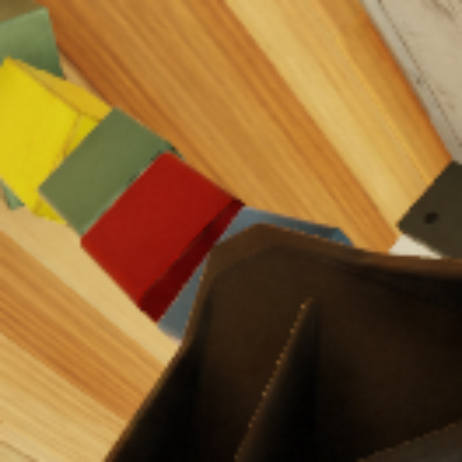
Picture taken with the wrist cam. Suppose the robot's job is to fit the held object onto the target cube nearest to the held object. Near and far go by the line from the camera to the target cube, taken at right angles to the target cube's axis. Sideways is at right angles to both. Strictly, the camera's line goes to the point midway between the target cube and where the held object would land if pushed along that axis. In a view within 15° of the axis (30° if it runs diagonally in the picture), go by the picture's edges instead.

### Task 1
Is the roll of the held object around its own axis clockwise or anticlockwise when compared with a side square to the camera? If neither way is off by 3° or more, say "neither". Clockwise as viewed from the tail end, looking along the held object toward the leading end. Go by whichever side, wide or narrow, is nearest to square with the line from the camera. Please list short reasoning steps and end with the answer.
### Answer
Across its leading end, its midline runs from (201, 366) to (286, 247)
Square to the camera, that would run from (217, 374) to (272, 237)
So it's rolled about 17° clockwise
Final answer: clockwise

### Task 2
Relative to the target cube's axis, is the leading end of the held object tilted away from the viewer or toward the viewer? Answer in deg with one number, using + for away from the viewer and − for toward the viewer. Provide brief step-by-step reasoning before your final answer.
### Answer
Leading end at (244, 305)
10 mm back along its center line: (274, 317)
If it were straight, that would be at (272, 329)
The difference has a component of 5.6 px toward the viewer
At about 3.66 px/mm, that's 5.6 / 3.66 = 1.5 mm
Its tail end leans asin(1.5 / 10) = 9° that way, so its leading end points away from the viewer
Final answer: 9

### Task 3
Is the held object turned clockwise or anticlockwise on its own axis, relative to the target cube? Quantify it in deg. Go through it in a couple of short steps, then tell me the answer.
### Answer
Across its leading end, its midline runs from (201, 366) to (286, 247)
Matched to the target cube, that would run from (200, 365) to (287, 248)
So it's rolled about 1° anticlockwise
Final answer: 1° anticlockwise

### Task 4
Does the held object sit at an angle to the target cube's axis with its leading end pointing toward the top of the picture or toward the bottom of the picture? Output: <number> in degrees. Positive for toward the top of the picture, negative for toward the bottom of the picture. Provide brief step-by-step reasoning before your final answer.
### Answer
Leading end at (244, 305)
10 mm back along its center line: (274, 317)
If it were straight, that would be at (272, 329)
The difference has a component of 10.2 px toward the top of the picture
At about 5.32 px/mm, that's 10.2 / 5.32 = 1.9 mm
Its tail end leans asin(1.9 / 10) = 11° that way, so its leading end points toward the bottom of the picture
Final answer: -11

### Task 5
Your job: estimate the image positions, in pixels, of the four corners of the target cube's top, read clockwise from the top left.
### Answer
(237, 193), (307, 275), (213, 376), (131, 304)

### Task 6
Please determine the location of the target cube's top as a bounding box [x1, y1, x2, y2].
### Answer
[131, 193, 307, 376]

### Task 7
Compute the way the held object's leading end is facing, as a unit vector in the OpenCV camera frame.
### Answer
[-0.56, -0.13, 0.82]

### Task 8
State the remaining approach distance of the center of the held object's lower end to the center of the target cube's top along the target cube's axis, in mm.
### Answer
7.4 mm

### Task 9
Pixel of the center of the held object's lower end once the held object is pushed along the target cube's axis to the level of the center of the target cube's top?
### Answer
(225, 289)
